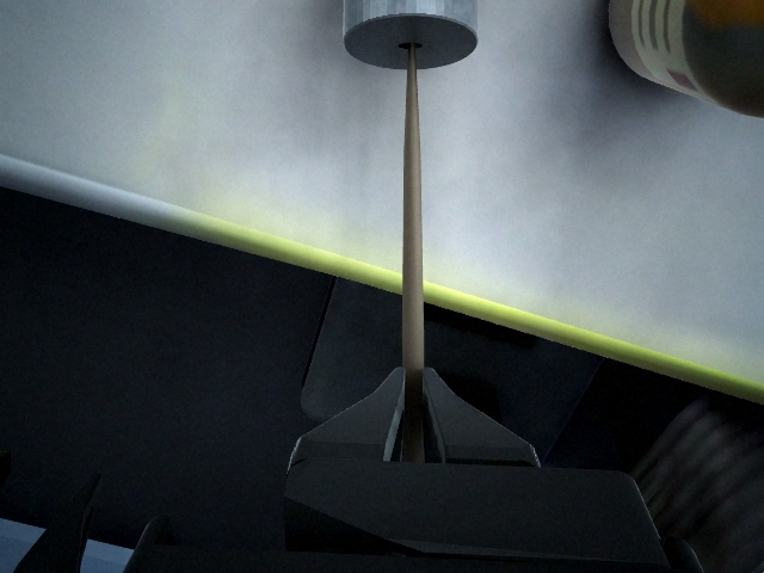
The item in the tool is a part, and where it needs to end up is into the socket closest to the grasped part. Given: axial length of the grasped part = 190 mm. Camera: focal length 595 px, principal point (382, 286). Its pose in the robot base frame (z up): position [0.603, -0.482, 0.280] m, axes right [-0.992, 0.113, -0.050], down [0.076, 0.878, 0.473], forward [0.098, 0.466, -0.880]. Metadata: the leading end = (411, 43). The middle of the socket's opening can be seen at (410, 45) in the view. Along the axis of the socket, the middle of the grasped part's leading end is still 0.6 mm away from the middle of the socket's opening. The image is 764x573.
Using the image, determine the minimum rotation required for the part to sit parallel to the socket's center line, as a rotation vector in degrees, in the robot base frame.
[5, 0, -1]
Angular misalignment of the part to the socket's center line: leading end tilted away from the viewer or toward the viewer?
Toward
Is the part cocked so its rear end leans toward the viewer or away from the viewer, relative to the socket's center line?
Away
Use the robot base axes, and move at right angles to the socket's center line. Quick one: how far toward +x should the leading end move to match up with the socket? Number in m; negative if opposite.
0.0006
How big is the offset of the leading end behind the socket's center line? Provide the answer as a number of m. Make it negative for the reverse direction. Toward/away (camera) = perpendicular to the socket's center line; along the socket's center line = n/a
-0.0029
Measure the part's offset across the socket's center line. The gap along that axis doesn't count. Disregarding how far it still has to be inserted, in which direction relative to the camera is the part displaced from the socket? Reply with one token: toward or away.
toward
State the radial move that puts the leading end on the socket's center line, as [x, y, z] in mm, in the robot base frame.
[0.6, 1.3, -2.6]
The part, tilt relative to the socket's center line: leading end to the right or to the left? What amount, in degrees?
Left, 0.9°
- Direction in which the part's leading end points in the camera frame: [-0.01, -1.00, -0.09]
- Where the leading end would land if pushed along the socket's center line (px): (411, 42)
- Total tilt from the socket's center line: 5.2°
